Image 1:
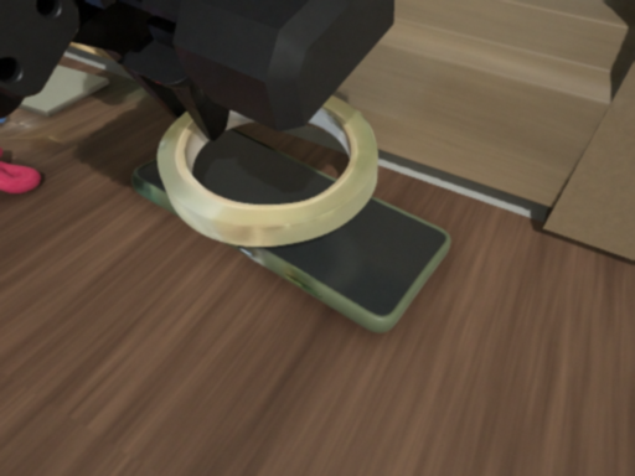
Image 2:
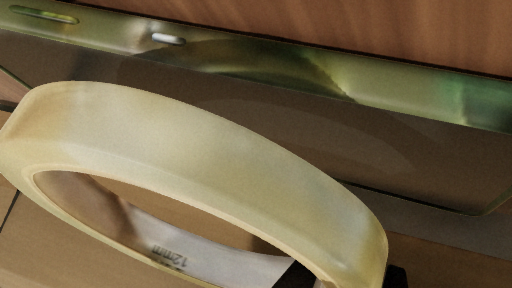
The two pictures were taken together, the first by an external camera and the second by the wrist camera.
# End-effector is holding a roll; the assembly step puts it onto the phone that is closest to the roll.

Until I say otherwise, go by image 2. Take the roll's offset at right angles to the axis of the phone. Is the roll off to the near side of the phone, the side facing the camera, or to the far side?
near
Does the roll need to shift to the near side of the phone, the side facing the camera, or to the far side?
far
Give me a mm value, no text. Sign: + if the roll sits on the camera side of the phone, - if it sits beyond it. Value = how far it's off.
8.7
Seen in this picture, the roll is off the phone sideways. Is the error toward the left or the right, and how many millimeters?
Toward the right, 0.7 mm
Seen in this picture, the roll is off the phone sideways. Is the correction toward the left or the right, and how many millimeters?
Toward the left, 0.7 mm
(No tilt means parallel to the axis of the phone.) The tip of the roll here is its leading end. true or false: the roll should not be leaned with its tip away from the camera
true
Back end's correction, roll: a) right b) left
a
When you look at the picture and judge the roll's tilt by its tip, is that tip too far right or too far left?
The tip is too far right.
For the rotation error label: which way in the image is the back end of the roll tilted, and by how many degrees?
Left, 4.1°
